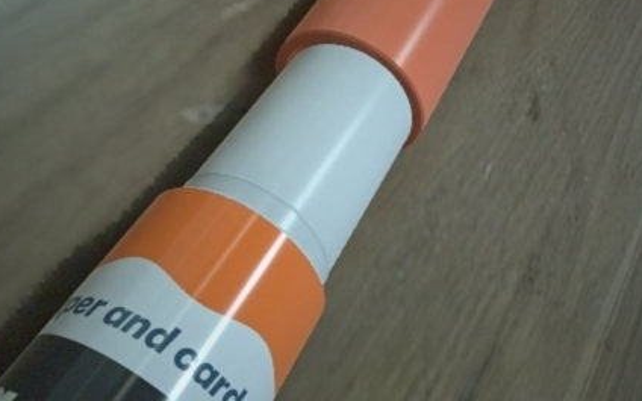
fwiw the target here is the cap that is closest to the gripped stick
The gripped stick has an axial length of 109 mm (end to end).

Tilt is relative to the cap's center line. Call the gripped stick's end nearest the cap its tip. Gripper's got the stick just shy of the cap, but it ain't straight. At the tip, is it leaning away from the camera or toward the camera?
Away

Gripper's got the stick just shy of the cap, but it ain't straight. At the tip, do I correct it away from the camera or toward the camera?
Toward

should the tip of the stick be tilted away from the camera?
no

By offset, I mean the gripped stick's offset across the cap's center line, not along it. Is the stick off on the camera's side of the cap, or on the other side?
the camera's side

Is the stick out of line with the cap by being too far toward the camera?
Yes
